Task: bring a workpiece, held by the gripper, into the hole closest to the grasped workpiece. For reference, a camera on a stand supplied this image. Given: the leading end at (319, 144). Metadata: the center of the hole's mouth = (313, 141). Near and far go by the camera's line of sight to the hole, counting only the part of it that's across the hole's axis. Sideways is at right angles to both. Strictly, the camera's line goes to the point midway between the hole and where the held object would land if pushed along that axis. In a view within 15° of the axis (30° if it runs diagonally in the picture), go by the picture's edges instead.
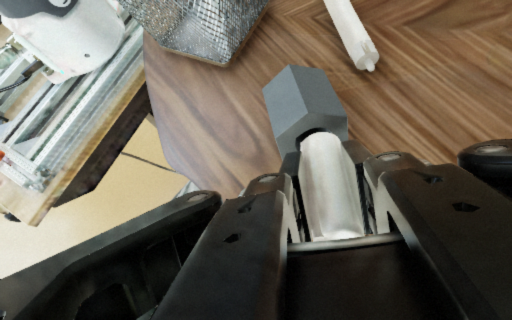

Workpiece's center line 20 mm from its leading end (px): (326, 181)
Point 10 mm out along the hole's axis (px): (319, 156)
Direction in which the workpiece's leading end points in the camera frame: [0.01, -0.75, 0.66]
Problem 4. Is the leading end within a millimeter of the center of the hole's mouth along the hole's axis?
No
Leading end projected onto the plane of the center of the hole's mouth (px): (312, 126)
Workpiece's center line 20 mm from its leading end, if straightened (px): (333, 181)
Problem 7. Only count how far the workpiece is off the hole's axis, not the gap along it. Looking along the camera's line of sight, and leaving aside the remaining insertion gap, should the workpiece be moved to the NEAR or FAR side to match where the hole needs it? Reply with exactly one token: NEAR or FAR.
FAR
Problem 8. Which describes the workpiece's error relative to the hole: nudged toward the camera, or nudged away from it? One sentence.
It's nudged toward the camera.
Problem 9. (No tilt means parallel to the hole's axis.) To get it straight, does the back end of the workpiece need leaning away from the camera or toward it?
Away from the camera
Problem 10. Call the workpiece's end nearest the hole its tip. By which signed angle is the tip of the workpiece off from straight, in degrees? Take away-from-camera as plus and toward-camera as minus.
+4°
